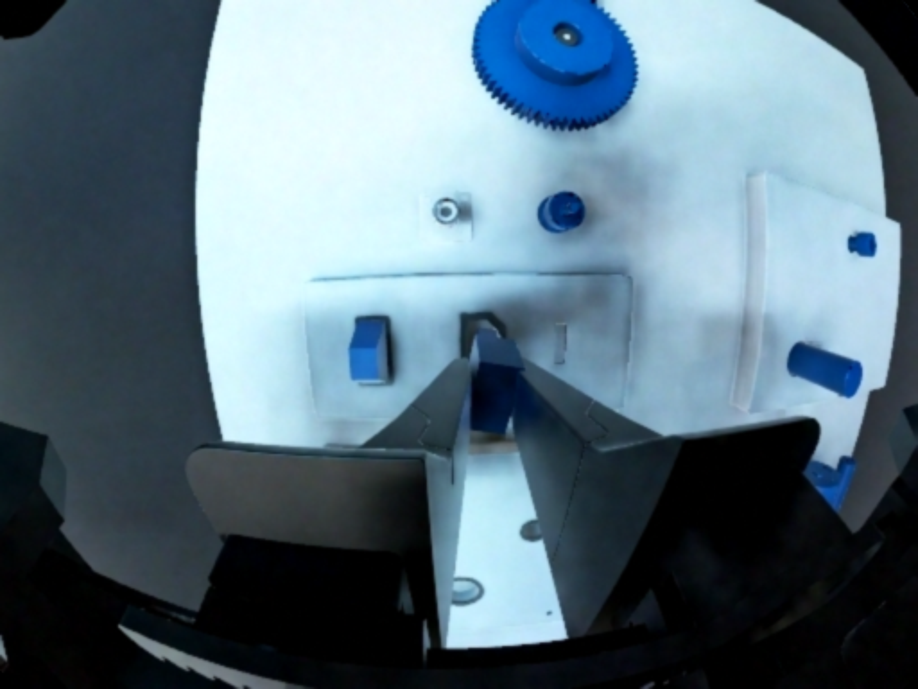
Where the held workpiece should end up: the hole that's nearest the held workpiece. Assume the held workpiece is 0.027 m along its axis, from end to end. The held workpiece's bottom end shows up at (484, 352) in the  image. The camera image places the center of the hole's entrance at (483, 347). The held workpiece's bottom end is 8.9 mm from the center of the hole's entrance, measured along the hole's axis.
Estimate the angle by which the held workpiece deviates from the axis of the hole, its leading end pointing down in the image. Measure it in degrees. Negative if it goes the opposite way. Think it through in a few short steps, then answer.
Leading end at (484, 352)
20 mm back along its center line: (490, 386)
If it were straight, that would be at (491, 370)
The difference has a component of 16.5 px down in the image
At about 3.55 px/mm, that's 16.5 / 3.55 = 4.6 mm
Its rear end leans asin(4.6 / 20) = 13° that way, so its leading end points up in the image
So: -13
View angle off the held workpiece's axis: 28°
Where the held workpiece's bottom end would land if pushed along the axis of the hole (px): (482, 346)
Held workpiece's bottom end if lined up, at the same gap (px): (485, 353)
